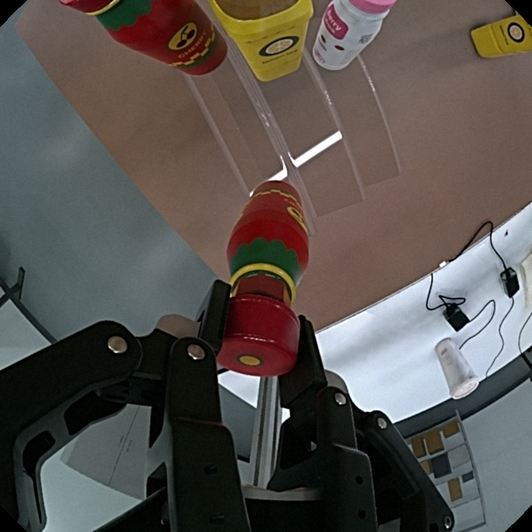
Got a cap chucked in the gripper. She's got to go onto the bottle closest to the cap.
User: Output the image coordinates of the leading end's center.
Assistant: (257, 320)

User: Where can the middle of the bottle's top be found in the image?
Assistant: (258, 315)

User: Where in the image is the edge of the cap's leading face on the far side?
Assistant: (254, 341)

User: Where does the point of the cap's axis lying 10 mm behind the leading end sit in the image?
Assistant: (253, 341)

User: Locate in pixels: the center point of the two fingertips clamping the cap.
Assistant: (256, 316)

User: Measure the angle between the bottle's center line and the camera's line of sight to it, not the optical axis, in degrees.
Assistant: 43

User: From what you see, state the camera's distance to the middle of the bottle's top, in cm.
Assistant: 11.8 cm

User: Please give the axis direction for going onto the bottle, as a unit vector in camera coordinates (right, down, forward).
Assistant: [0.08, -0.51, 0.86]

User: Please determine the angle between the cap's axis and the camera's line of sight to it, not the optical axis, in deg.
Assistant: 56

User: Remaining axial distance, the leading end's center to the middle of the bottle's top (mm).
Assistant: 11.2 mm

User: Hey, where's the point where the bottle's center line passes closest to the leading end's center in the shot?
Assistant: (255, 331)

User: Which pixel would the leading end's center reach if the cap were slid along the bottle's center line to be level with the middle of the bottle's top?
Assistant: (259, 304)

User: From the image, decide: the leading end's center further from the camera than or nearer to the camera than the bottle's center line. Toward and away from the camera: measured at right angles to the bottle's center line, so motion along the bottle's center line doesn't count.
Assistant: Nearer

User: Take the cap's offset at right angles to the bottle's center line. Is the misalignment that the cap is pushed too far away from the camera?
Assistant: No

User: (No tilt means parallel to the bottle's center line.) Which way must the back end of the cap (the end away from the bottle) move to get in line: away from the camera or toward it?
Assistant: Toward it
